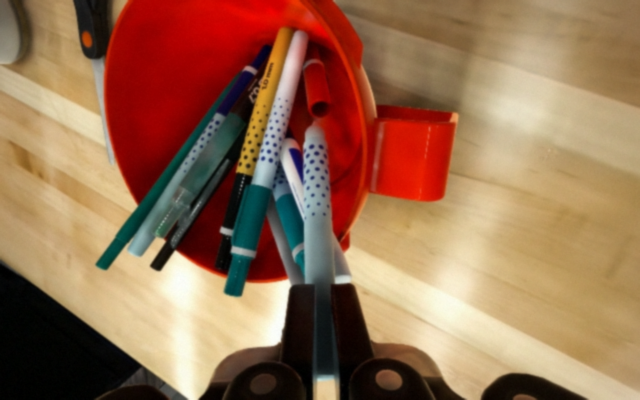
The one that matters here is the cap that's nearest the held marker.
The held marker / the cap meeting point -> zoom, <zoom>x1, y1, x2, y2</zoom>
<zoom>230, 30, 370, 170</zoom>
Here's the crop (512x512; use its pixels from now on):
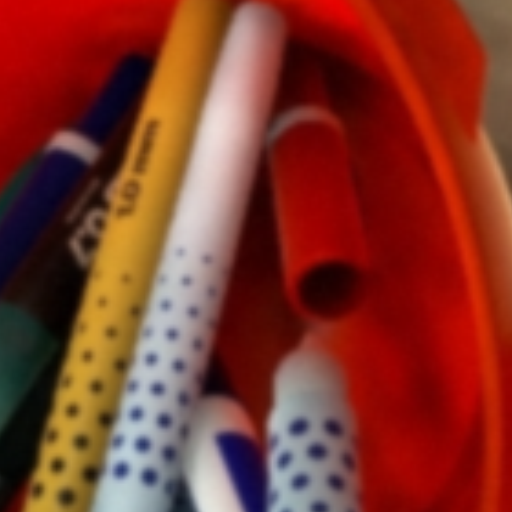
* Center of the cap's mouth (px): (332, 289)
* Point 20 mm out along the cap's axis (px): (350, 395)
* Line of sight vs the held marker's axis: 41°
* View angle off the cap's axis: 40°
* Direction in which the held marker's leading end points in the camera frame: [-0.03, -0.81, 0.59]
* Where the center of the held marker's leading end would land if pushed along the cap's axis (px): (297, 255)

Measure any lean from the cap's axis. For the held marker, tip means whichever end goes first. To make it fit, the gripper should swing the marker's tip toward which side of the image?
Left

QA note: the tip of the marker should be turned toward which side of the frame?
Left

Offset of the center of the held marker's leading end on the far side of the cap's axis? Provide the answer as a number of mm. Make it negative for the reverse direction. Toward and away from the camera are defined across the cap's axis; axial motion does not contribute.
-6

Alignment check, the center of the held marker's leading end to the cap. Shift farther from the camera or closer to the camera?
Farther

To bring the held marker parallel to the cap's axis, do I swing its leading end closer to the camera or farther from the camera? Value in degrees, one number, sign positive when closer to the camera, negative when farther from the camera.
1

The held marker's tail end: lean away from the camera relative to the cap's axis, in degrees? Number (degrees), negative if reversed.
-1
